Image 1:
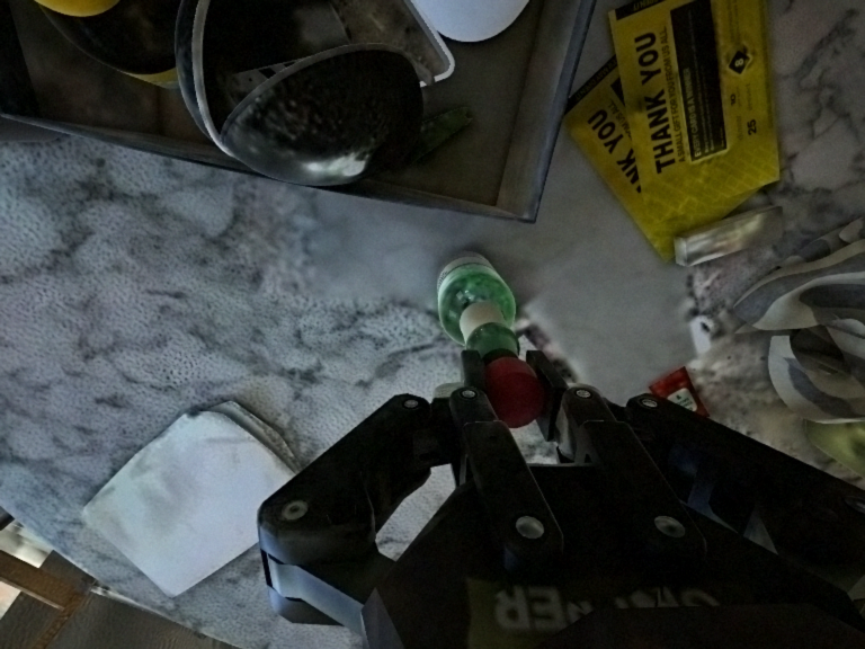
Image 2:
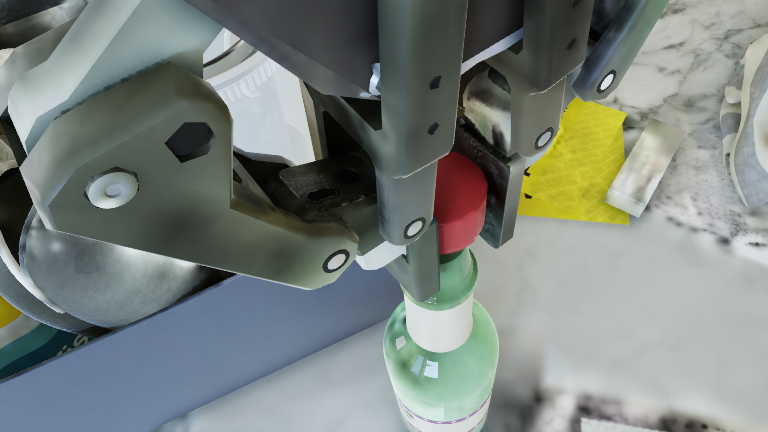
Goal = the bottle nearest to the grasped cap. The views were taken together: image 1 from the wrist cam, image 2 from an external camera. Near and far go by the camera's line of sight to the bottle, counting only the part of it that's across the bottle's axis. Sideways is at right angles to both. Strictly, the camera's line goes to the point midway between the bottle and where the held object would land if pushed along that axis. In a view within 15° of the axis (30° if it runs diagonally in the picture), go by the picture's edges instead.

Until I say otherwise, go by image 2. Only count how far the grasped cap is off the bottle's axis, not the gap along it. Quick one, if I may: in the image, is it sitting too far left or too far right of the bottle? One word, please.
right

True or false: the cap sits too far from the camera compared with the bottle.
False
